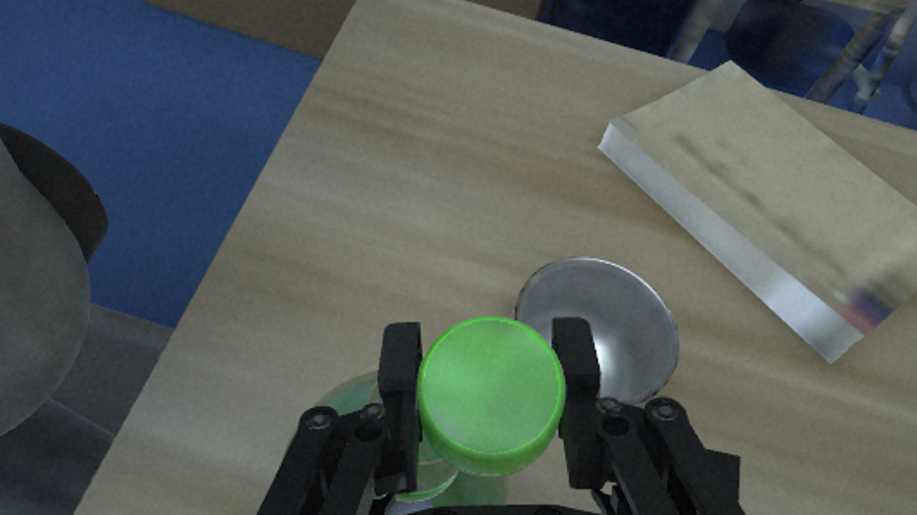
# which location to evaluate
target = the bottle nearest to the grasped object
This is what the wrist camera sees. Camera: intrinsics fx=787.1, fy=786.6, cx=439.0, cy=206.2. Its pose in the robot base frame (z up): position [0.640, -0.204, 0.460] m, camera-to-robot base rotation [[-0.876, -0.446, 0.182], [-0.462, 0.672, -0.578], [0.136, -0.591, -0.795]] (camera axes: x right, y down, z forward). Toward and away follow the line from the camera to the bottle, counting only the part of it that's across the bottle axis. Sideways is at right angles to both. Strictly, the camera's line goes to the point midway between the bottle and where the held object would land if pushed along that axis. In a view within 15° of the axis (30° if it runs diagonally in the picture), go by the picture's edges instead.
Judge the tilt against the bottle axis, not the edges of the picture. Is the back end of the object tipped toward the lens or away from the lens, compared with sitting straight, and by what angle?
Toward the lens, 12°

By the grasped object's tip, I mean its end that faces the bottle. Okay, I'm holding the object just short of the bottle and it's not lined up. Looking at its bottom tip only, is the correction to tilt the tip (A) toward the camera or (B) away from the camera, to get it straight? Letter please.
A

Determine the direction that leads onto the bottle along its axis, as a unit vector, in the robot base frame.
[0.00, 0.00, -1.00]

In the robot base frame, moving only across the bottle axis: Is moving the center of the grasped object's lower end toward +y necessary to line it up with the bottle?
yes

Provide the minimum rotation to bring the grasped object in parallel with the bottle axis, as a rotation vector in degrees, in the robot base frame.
[13, -6, 0]

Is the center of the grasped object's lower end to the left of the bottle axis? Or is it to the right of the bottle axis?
right

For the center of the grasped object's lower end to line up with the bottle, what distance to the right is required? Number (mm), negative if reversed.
-13.0

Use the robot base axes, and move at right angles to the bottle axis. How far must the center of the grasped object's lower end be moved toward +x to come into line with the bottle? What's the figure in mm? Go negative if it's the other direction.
+12.4

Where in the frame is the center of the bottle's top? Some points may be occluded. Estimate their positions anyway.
(421, 413)

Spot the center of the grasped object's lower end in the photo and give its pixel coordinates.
(489, 404)

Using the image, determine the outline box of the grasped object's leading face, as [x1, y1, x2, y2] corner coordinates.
[420, 338, 559, 477]

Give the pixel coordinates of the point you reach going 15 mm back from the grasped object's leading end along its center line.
(488, 386)

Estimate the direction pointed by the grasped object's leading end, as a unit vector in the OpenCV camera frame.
[0.06, 0.47, 0.88]

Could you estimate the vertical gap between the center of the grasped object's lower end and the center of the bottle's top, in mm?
6.7 mm

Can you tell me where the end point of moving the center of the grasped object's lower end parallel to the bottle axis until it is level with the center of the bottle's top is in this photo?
(483, 416)

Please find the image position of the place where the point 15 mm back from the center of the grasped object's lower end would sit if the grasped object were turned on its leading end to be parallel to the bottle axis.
(502, 375)

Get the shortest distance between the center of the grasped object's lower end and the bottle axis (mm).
13.9 mm

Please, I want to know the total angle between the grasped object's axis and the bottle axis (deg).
14 degrees
